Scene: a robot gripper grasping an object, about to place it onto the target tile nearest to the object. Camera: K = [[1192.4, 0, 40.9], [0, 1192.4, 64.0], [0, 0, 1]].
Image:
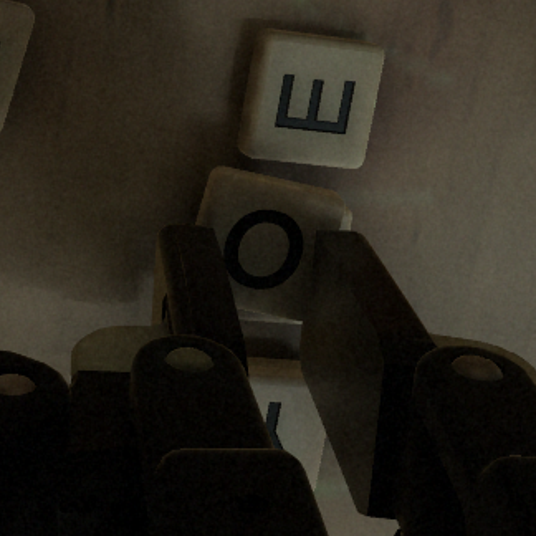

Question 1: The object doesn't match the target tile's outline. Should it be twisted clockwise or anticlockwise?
anticlockwise

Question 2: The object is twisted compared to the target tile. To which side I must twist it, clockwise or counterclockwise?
Counterclockwise

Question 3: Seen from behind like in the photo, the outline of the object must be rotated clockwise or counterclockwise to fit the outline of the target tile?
counterclockwise

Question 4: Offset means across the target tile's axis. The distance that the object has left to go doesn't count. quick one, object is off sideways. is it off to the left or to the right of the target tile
to the left

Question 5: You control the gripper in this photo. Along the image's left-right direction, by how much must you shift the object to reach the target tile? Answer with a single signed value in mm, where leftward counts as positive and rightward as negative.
-7 mm

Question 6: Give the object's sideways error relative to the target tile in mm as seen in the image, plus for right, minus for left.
-7 mm

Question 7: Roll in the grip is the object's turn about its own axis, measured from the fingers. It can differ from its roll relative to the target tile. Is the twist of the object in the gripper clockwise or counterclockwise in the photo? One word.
clockwise

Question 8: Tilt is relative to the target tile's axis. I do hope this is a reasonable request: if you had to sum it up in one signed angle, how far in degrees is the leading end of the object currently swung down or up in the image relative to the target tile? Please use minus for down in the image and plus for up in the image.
+4°

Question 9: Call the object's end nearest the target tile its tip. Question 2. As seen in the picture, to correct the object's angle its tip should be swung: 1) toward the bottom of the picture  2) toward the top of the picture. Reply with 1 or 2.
1

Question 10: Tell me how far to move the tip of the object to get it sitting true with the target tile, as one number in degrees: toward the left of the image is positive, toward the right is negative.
7°

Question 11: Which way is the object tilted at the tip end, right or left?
Right

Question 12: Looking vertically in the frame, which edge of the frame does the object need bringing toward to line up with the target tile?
The bottom edge
